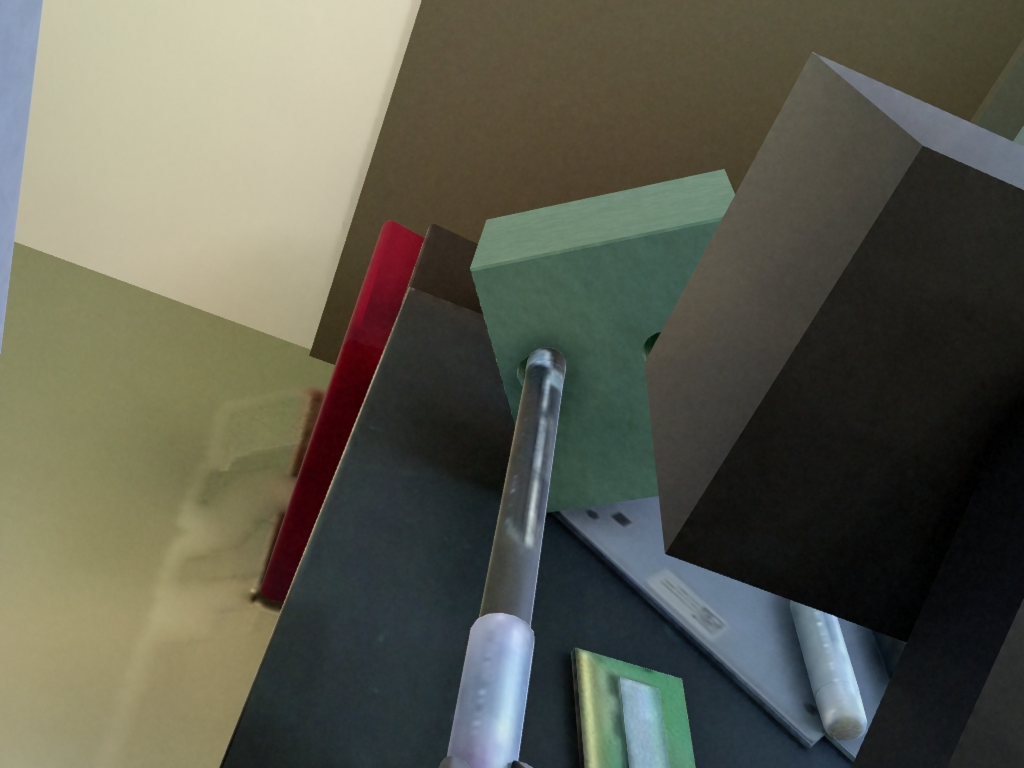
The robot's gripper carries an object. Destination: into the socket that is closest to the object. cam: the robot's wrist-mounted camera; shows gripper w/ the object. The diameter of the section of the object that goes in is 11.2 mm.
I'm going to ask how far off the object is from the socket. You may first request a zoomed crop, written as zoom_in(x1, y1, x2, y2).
zoom_in(450, 280, 640, 470)
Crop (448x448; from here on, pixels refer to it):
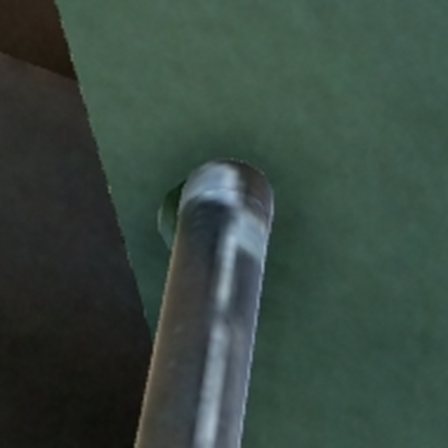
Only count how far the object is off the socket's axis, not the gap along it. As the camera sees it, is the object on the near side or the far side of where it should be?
the near side
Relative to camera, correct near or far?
Far
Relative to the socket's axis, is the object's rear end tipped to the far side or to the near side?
far side
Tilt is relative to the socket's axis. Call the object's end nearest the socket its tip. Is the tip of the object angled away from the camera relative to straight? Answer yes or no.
no
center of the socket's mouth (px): (209, 221)
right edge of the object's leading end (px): (274, 199)
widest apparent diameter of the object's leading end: 92 px
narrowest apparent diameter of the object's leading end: 73 px
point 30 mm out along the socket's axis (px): (193, 348)
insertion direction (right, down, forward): [0.09, -0.48, 0.87]
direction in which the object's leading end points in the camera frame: [0.12, -0.60, 0.79]
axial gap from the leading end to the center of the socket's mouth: 3.4 mm
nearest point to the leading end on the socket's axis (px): (208, 234)
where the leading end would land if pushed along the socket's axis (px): (230, 180)
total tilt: 8°
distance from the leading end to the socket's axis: 6.3 mm
